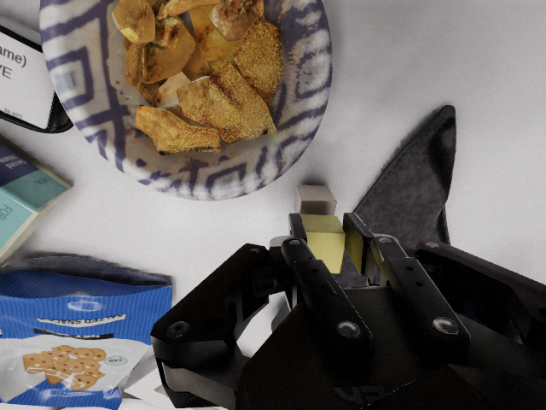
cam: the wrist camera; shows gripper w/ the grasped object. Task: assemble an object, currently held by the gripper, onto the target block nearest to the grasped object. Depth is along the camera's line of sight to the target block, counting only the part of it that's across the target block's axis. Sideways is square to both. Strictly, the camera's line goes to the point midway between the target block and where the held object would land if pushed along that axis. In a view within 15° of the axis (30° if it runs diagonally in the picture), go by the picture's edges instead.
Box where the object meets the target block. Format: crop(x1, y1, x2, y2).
crop(250, 180, 360, 290)
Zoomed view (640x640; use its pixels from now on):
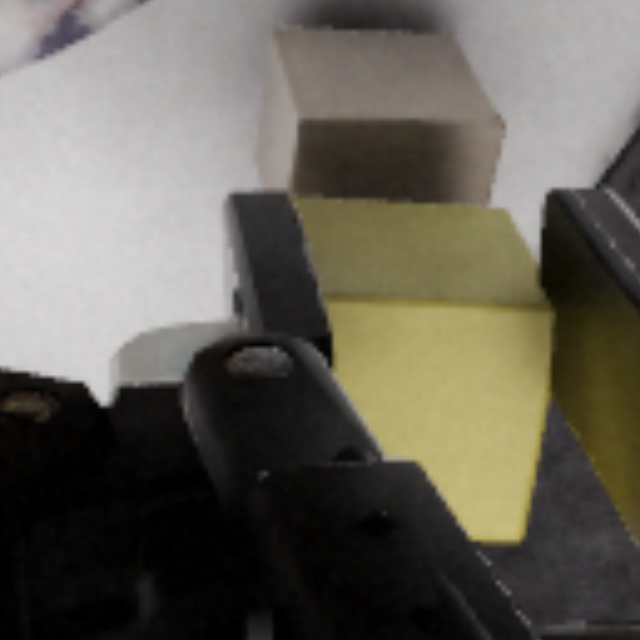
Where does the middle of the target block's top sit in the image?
(391, 195)
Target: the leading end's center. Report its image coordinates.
(373, 308)
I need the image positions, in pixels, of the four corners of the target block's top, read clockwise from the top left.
(298, 115), (509, 123), (478, 271), (277, 265)
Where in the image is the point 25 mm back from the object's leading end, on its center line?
(413, 408)
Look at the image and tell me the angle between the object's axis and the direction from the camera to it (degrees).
28°
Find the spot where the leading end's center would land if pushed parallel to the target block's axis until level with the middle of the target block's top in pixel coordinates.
(351, 254)
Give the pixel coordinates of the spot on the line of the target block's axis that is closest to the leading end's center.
(415, 247)
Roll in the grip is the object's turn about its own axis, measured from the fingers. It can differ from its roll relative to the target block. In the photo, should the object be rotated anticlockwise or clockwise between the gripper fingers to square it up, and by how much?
It should be rotated 6° anticlockwise between the fingers.
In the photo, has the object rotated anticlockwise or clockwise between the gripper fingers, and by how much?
It has rotated 6° clockwise between the fingers.
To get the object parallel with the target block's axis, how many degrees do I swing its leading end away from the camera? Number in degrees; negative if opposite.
-8
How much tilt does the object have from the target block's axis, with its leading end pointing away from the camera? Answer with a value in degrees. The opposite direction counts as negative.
8
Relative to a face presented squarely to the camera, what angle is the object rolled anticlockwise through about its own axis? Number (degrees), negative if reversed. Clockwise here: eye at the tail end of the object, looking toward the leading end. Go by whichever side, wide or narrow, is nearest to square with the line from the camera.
-26
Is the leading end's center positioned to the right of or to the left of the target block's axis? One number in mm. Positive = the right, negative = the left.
-7.7
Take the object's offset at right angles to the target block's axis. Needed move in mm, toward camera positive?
6.0 mm
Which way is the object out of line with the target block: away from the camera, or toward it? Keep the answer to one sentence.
It is out of line away from the camera.
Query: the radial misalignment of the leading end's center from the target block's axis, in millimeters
9.7 mm
